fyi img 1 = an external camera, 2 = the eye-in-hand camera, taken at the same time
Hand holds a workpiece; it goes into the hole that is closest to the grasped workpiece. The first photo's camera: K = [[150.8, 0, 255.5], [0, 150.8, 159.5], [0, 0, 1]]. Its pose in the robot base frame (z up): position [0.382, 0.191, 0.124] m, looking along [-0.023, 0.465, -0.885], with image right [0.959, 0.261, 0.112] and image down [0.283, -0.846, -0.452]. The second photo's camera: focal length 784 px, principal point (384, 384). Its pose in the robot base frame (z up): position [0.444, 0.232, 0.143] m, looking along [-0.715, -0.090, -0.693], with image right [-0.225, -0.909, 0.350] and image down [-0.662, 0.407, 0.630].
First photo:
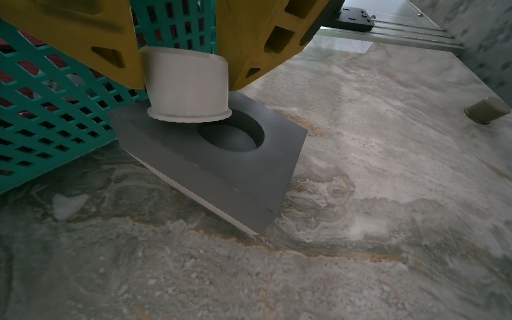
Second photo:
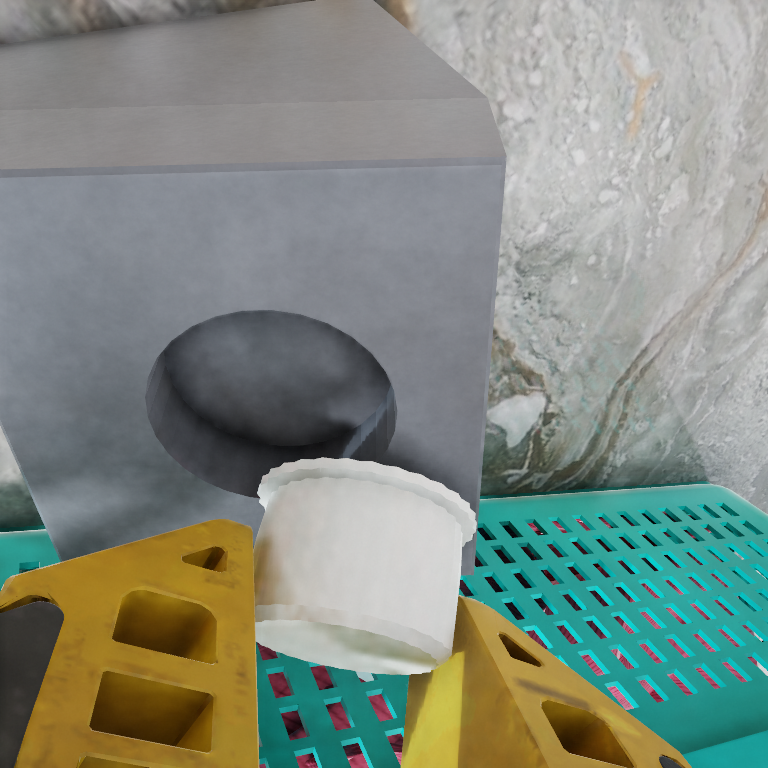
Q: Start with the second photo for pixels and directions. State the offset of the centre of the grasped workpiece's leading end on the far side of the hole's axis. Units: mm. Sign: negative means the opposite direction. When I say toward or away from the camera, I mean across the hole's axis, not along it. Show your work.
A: The second photo: leading end at (367, 507), hole at (272, 414)
The first photo: leading end at (193, 112), hole at (232, 126)
Let g be the gap along the axis, d the offset away from the second photo's camera, and s the offset to the right in the second photo
s ≈ 15.0 mm
In the second photo it looks 11.8 mm out along the axis: 0.66 g + 0.74 d - 0.07 s = 11.8
In the first photo it looks -17.5 mm across the axis (right is positive): -0.87 d - 0.5 s = -17.5
Solving: g = 6.6 mm, d = 11.5 mm
Answer: 11.5
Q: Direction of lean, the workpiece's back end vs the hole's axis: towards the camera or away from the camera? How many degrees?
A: away, 21°
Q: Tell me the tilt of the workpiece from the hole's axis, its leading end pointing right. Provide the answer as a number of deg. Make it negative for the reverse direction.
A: 8
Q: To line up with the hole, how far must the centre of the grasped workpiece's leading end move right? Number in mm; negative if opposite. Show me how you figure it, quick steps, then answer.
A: Leading end at (367, 507), hole at (272, 414)
Gap along the axis ≈ 6.5 mm
Pushed straight in, it lands at (367, 476)
Its miss has a component of 99.2 px right
Scale that way ≈ 6.61 px/mm
Offset = 99.2 / 6.61 = 15.0 mm
Answer: -15.0
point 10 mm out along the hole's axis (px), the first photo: (236, 109)
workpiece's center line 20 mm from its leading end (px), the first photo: (186, 56)
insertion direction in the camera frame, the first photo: [-0.32, 0.65, 0.69]
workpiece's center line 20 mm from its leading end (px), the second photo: (342, 642)
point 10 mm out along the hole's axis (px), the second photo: (265, 462)
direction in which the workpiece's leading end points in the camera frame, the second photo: [0.16, -0.85, 0.51]
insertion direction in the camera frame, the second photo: [-0.01, -0.63, 0.78]
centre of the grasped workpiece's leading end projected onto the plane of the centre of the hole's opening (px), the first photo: (192, 124)
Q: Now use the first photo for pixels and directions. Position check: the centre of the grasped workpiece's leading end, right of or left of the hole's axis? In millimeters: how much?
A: left, 18.3 mm
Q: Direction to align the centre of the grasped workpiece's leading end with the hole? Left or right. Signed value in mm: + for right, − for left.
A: 18.3
